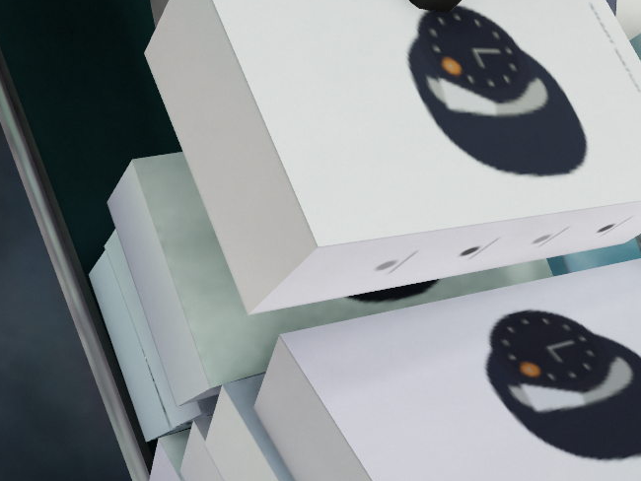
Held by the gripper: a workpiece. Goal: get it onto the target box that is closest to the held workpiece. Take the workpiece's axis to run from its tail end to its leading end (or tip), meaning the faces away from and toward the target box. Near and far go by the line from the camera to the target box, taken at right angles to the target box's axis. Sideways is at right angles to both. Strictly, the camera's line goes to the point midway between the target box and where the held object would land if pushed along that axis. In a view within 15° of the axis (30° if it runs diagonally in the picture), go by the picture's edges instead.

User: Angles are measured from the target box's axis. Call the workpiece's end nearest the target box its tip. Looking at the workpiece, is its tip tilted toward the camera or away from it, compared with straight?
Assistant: toward
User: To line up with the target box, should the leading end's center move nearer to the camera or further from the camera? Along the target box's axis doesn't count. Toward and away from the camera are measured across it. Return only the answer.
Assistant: further
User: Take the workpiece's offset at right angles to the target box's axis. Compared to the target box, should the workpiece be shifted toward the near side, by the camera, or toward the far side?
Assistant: Toward the far side, 6.2 mm.
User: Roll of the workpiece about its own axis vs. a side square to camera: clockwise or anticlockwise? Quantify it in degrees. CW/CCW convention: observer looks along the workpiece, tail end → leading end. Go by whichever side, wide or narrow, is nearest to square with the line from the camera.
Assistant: clockwise, 26.9°
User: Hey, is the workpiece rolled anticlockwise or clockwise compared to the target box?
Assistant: clockwise
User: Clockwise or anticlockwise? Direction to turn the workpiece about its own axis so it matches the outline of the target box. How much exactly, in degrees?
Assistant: anticlockwise, 2.2°
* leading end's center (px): [416, 161]
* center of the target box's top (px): [367, 227]
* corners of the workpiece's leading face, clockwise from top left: [144, 53], [526, 60], [623, 243], [247, 315]
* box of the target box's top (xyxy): [131, 104, 556, 389]
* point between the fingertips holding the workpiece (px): [396, 57]
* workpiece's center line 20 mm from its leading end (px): [459, 120]
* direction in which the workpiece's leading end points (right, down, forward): [-0.42, 0.37, 0.83]
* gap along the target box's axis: 43.5 mm
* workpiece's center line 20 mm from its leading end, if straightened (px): [458, 129]
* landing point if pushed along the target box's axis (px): [343, 216]
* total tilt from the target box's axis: 9.8°
